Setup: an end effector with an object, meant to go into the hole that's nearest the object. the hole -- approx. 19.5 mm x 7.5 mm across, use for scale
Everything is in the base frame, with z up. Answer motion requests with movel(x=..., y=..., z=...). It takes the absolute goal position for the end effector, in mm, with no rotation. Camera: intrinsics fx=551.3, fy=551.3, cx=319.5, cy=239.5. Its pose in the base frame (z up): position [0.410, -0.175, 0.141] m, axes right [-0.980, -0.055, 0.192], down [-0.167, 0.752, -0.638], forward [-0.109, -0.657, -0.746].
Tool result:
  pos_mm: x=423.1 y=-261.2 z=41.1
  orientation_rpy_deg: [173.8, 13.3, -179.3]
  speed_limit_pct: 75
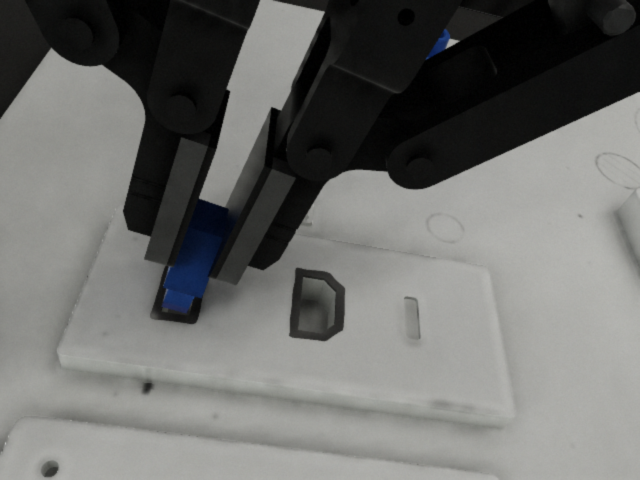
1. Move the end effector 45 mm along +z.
movel(x=423.1, y=-261.2, z=86.1)
